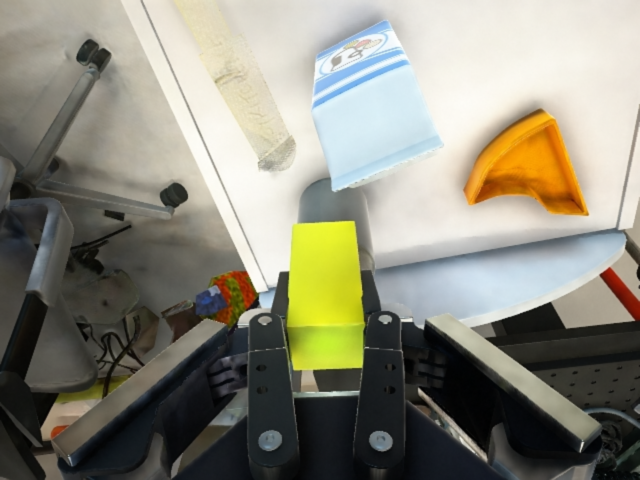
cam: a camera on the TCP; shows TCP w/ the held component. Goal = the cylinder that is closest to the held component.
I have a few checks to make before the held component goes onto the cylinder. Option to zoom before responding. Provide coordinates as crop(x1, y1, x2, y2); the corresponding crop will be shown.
crop(180, 130, 440, 390)
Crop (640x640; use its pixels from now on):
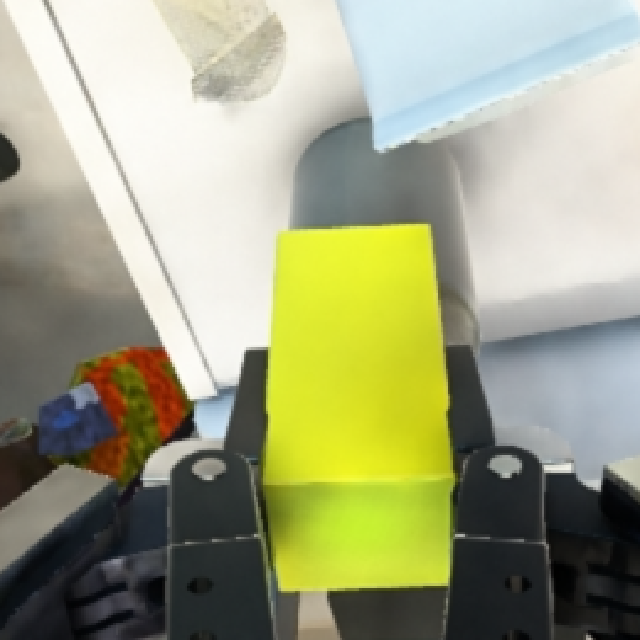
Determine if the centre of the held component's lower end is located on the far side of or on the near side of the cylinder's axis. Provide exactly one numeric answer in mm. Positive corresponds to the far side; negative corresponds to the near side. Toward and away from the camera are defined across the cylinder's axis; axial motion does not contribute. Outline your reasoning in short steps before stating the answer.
Leading end at (357, 282), cylinder at (378, 344)
Gap along the axis ≈ 2.8 mm
Pushed straight on, it lands at (357, 273)
Its miss has a component of 71.3 px to the near side
Scale that way ≈ 3.7 px/mm
Offset = 71.3 / 3.7 = 19.3 mm
Answer: -19.3
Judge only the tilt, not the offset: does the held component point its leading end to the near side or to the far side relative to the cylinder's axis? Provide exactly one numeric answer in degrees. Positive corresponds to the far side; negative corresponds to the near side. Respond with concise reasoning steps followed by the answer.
Leading end at (357, 282)
50 mm back along its center line: (361, 483)
If it were straight, that would be at (355, 471)
The difference has a component of 12.4 px to the far side
At about 4.11 px/mm, that's 12.4 / 4.11 = 3.0 mm
Its rear end leans asin(3.0 / 50) = 3° that way, so its leading end points to the near side
Answer: -3
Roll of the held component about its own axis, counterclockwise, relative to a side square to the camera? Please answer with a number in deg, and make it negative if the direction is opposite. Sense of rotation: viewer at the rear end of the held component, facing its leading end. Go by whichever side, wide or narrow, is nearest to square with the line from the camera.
2
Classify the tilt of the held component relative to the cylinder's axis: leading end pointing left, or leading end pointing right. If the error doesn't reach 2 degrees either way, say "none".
none
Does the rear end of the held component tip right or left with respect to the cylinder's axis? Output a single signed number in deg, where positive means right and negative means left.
1
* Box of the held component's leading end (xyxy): [276, 221, 431, 337]
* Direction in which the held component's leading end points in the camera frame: [-0.01, -0.66, 0.75]
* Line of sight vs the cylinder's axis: 42 degrees
